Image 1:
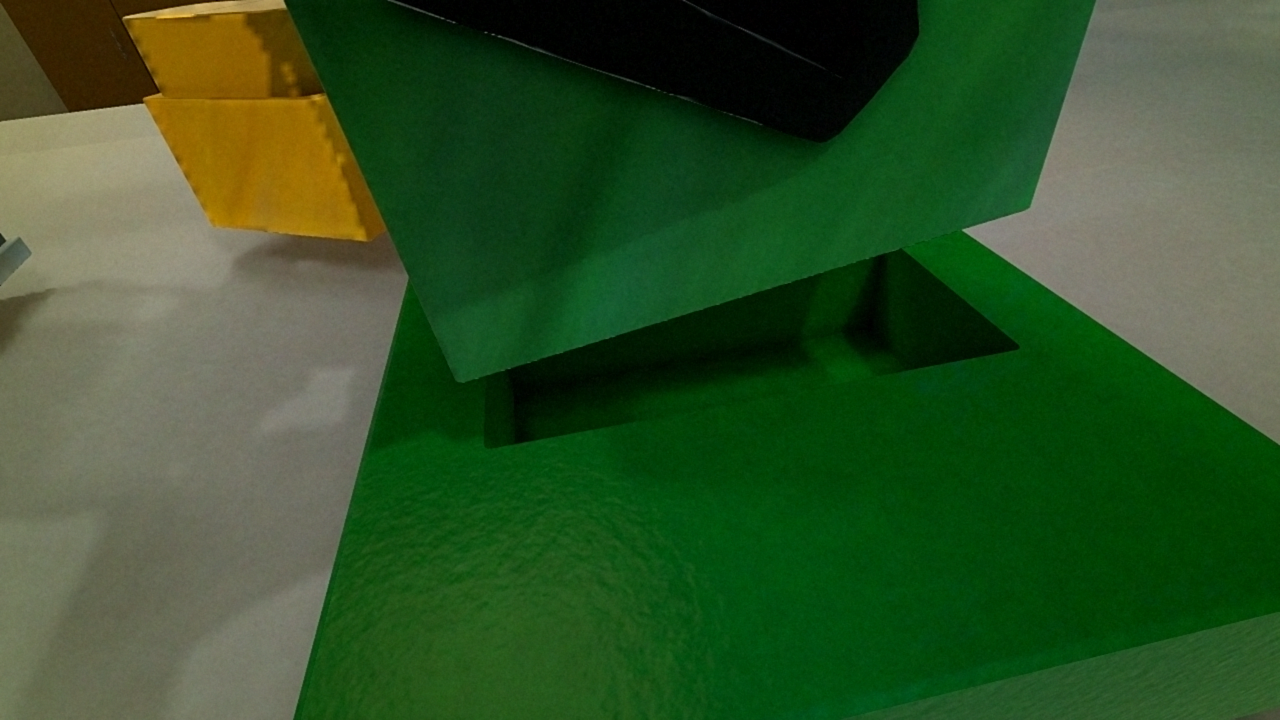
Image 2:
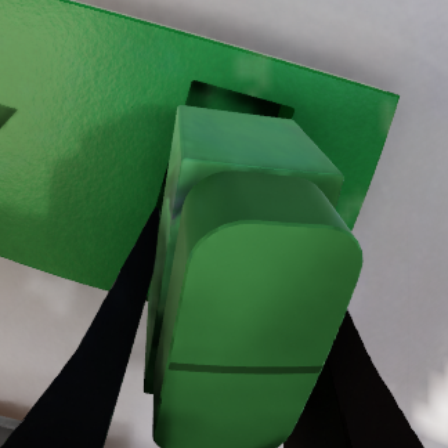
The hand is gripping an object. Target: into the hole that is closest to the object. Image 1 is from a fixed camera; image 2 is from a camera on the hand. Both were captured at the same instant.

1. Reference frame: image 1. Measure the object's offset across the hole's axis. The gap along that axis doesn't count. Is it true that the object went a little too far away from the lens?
No
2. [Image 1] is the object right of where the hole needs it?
no
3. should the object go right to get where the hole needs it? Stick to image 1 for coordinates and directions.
yes
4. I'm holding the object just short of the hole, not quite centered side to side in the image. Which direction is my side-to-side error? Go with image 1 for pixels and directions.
Leftward.
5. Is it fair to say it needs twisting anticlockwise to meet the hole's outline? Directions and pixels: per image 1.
No
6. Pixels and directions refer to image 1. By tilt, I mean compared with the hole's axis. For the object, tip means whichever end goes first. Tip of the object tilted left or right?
Right
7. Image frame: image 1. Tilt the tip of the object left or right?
Left
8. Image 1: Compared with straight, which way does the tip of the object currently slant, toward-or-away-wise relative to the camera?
Away from the camera
